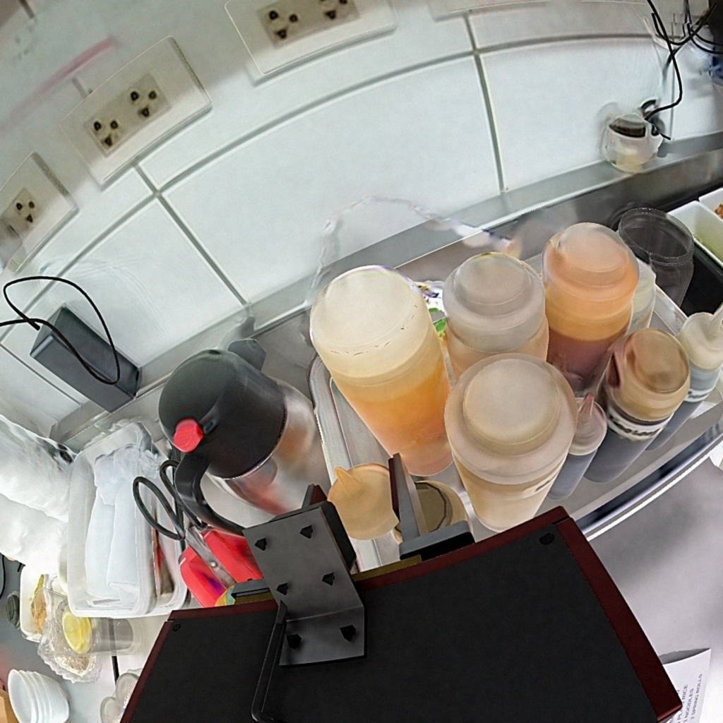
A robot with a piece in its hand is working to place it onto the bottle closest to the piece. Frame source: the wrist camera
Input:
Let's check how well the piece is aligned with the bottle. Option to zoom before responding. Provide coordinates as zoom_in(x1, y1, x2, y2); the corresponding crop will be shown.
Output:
zoom_in(280, 400, 490, 610)
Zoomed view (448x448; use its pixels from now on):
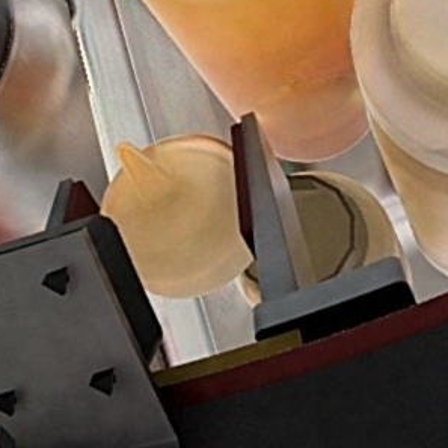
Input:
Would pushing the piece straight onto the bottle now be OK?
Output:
No. Tilt the piece's tail end 5.1° right and 14.2° down in the image, pivoting on its leading end. Move the piece 20.6 mm right and 1.7 mm up in the image. Then guide it straight on.
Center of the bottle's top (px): (293, 233)
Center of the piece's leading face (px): (193, 226)
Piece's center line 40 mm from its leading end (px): (123, 149)
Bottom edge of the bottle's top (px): (296, 294)
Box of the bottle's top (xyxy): [232, 174, 355, 294]
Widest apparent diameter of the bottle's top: 126 px
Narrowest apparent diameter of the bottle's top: 116 px
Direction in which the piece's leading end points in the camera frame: [0.41, 0.71, 0.57]
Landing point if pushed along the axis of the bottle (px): (224, 245)
